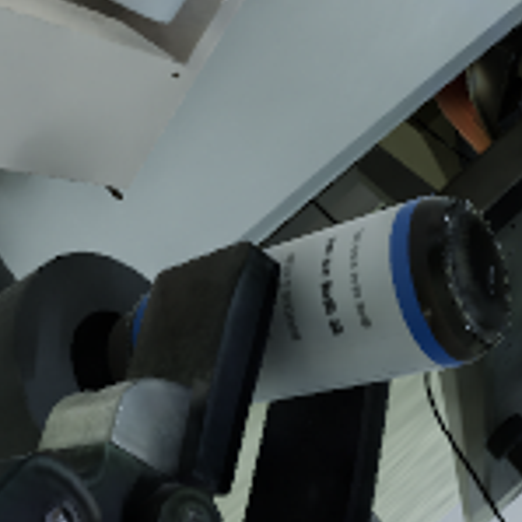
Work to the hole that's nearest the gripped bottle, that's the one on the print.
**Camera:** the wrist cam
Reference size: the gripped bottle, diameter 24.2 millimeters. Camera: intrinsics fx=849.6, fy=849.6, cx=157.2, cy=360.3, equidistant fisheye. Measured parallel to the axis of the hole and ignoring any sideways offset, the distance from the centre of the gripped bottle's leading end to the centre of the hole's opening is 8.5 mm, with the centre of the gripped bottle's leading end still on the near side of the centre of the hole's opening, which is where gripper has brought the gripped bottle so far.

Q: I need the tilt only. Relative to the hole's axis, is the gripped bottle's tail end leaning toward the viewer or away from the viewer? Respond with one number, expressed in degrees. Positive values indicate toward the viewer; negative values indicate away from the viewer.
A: 8
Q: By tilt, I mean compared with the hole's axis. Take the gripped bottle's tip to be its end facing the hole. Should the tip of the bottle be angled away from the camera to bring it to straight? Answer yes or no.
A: no
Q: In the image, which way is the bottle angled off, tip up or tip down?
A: Tip up
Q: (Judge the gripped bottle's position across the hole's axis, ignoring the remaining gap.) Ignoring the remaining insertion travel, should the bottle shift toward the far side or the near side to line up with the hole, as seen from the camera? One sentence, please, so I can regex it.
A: It should shift toward the far side.
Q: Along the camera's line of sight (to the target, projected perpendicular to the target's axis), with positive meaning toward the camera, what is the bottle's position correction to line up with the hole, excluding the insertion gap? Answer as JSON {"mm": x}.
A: {"mm": -1.9}
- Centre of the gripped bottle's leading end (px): (144, 358)
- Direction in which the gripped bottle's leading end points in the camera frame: [-0.66, 0.17, 0.73]
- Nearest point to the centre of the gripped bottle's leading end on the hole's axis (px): (150, 355)
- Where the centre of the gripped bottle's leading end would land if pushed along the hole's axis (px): (114, 372)
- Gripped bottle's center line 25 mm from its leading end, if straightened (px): (244, 311)
